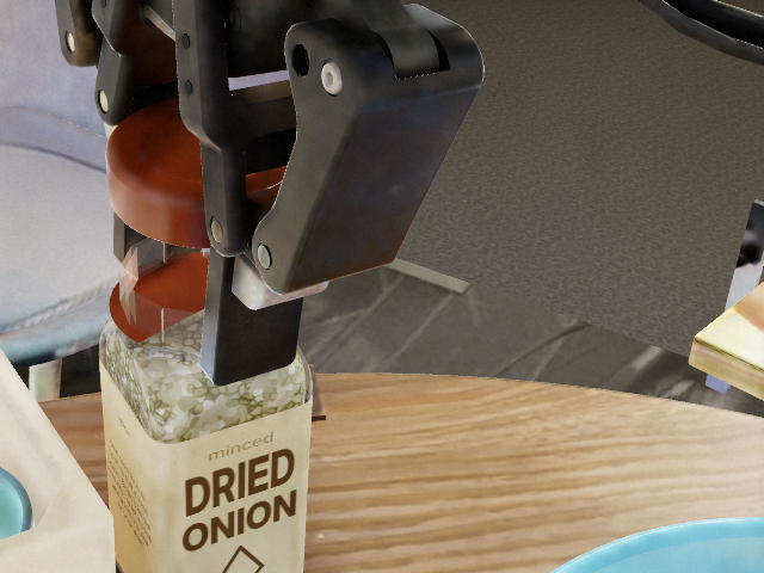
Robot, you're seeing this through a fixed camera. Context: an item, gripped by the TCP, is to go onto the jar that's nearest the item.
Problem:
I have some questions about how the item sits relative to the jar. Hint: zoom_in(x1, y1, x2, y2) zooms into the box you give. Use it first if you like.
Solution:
zoom_in(0, 90, 350, 440)
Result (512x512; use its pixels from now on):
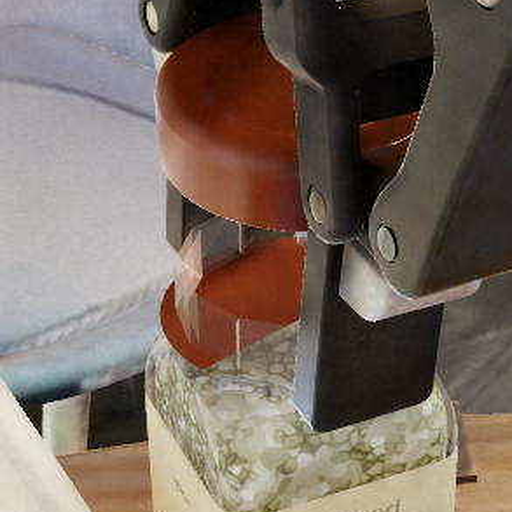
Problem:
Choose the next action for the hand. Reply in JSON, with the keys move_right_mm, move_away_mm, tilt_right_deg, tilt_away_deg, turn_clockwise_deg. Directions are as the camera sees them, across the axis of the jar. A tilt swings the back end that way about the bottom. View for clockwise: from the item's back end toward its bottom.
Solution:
{"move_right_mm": -1.4, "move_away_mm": -1.7, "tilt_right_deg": 1, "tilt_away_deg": 4, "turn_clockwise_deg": 0}
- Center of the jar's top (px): (298, 260)
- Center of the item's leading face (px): (306, 147)
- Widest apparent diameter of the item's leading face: 293 px
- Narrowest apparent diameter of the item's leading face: 163 px
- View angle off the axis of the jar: 56°
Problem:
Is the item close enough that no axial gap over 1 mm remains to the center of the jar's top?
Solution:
No
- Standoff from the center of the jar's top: 20 mm
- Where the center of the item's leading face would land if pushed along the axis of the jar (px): (307, 254)
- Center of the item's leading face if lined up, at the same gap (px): (298, 152)
